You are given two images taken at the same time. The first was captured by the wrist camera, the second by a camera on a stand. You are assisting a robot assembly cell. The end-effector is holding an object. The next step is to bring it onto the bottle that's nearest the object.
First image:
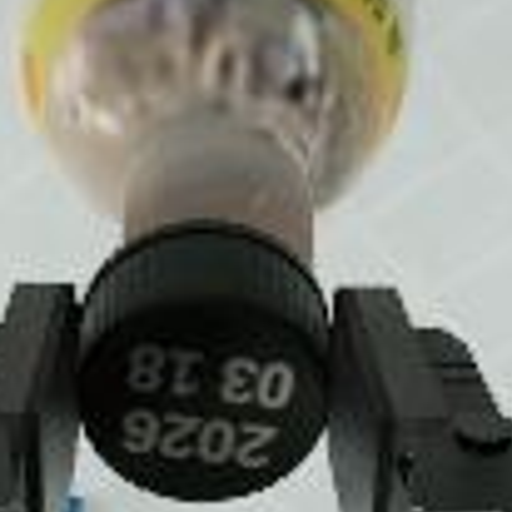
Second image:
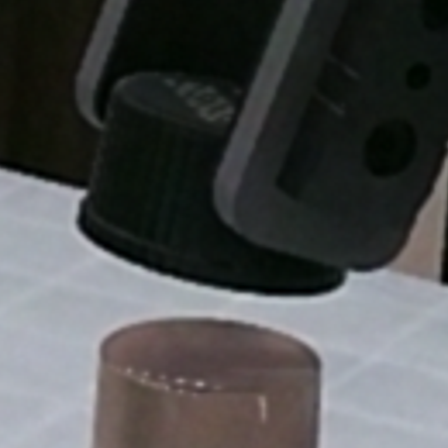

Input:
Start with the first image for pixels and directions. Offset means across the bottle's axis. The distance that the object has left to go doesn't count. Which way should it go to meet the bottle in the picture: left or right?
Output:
Right

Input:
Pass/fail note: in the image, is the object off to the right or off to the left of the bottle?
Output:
Off to the left

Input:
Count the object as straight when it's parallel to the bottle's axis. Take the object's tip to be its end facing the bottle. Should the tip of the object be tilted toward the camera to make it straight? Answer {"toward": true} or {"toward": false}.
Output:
{"toward": true}
